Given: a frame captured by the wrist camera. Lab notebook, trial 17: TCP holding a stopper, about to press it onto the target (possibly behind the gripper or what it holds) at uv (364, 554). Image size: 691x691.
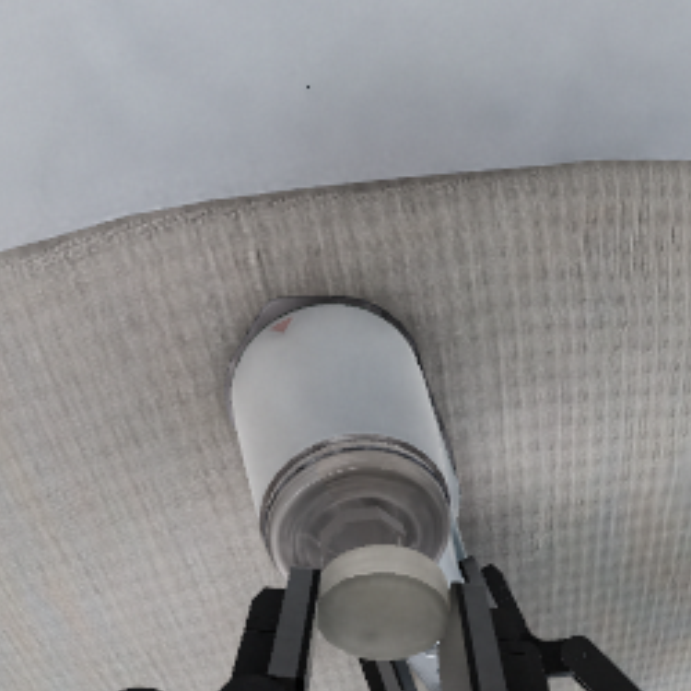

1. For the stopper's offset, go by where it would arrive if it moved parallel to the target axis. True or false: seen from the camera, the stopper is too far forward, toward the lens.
True
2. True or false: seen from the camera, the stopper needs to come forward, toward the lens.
False
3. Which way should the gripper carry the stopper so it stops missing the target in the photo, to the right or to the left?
It should carry it to the left.
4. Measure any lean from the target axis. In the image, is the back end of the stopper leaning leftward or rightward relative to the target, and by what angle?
Leftward, 10.1°
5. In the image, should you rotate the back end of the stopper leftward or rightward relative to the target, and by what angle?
Rightward, 10.1°
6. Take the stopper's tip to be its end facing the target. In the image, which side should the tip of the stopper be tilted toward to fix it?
Left
